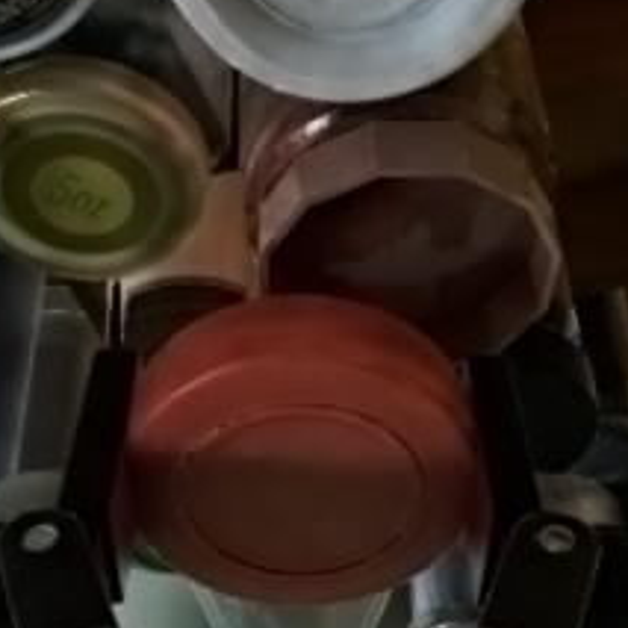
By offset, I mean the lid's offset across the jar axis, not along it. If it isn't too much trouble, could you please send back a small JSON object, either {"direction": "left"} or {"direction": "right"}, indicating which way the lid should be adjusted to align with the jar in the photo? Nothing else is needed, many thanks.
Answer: {"direction": "right"}
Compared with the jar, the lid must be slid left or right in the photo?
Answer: Right
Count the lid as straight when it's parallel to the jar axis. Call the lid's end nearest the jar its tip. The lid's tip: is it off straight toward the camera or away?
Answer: Away, by 12°.
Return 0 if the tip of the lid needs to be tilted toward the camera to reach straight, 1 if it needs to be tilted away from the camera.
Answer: 0
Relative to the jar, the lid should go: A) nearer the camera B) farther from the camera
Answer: A
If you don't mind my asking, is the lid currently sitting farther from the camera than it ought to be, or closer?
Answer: farther
